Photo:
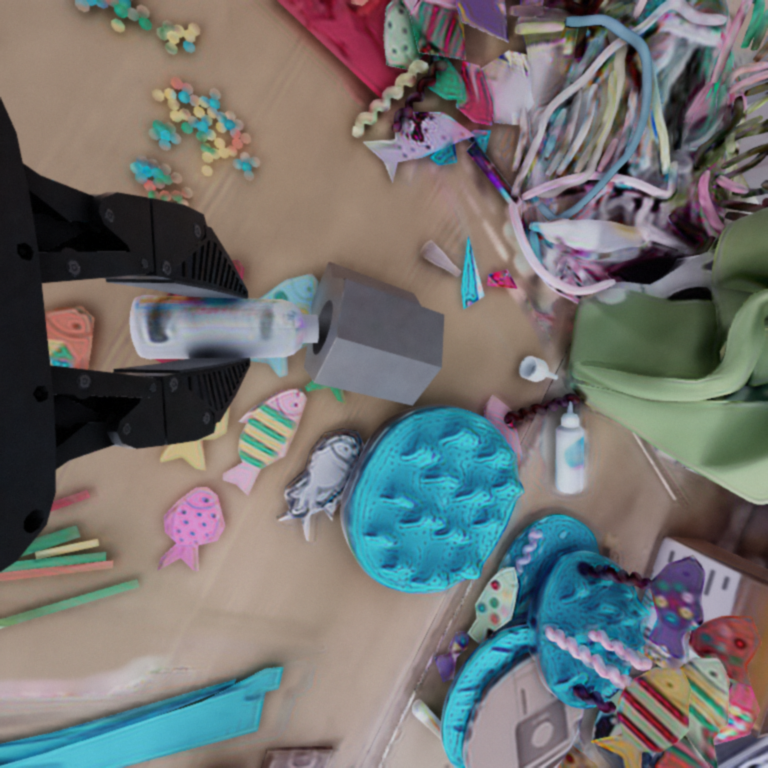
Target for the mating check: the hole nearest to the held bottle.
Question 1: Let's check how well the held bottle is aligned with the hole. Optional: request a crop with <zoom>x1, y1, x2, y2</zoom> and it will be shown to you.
<zoom>20, 120, 370, 470</zoom>
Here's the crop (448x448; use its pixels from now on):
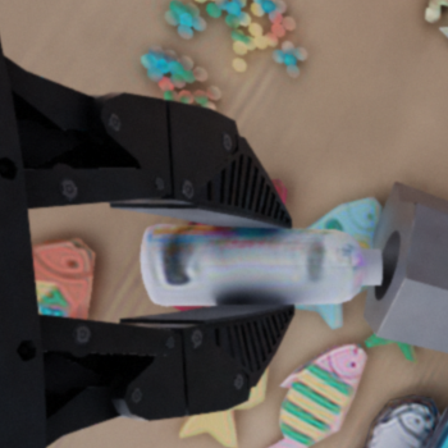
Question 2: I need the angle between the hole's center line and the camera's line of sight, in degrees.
76.2
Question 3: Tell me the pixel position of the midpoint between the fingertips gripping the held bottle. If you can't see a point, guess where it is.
[260, 266]
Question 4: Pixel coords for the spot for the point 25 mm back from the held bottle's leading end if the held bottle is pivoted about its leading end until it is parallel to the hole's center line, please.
[322, 250]
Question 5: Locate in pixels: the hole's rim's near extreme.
[395, 268]
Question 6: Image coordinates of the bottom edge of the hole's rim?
[377, 300]
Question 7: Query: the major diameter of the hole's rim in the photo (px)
72
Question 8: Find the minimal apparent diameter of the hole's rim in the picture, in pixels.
18
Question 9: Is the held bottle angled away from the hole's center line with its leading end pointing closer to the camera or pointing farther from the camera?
Closer
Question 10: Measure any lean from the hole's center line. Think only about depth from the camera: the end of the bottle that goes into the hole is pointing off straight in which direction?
Toward the camera
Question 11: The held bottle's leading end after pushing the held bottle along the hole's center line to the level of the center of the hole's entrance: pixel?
[387, 269]
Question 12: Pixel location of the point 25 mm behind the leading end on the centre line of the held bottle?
[320, 266]
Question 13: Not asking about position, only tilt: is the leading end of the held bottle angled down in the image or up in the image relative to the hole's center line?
Up
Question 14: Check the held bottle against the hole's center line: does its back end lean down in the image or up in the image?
Down
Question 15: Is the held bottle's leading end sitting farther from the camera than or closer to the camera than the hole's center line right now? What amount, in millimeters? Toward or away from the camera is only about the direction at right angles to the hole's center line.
Hard to tell from this view: somewhere between 7.0 mm closer and 3.0 mm farther. I'd look again from closer, or from another side.
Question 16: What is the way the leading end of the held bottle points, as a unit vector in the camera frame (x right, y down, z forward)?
[0.95, -0.04, 0.30]
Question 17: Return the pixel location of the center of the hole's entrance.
[386, 265]
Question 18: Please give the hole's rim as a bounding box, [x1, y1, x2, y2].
[374, 230, 400, 300]
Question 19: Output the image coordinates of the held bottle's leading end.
[380, 267]
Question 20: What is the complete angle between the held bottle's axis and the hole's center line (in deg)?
16.6
